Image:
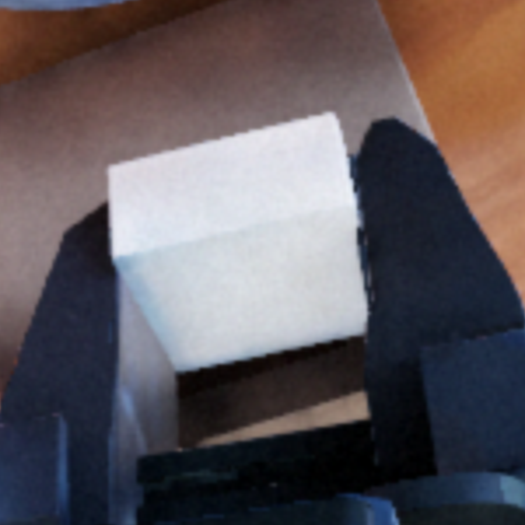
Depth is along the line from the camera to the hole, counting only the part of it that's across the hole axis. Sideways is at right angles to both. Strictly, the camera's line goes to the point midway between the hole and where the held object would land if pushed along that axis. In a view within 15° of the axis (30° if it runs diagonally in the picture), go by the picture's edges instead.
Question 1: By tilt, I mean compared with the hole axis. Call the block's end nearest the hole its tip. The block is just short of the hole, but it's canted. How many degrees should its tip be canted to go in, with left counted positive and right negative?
-3°

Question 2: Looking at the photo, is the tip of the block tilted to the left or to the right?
To the left.

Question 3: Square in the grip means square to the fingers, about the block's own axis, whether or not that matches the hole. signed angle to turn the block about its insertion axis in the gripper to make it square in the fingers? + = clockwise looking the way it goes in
+2°

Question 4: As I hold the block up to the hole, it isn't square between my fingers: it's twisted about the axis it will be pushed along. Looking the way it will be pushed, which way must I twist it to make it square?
Clockwise

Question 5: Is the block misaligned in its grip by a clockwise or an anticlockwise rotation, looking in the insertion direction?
Anticlockwise

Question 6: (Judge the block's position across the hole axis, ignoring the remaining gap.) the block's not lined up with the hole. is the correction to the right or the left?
to the left

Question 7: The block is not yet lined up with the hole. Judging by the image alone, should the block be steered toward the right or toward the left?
Toward the left

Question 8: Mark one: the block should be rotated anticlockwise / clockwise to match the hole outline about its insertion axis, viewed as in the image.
anticlockwise
